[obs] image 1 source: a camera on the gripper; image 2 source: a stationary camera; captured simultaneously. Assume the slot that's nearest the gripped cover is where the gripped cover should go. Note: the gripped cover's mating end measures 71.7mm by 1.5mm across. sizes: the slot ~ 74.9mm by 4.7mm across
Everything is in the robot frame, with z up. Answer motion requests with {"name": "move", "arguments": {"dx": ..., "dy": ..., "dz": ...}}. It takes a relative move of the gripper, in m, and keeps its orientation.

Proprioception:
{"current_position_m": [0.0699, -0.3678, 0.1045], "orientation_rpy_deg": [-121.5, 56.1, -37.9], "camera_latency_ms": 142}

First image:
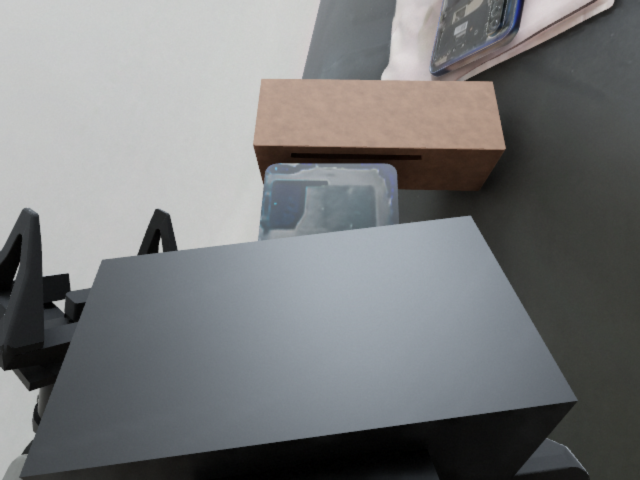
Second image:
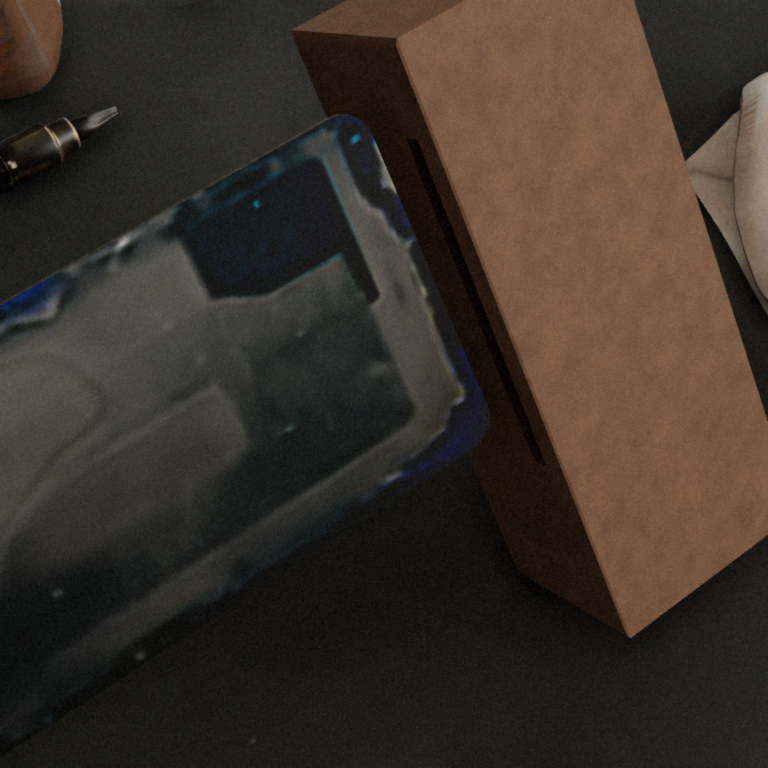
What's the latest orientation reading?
[-121.5, 56.1, -37.9]
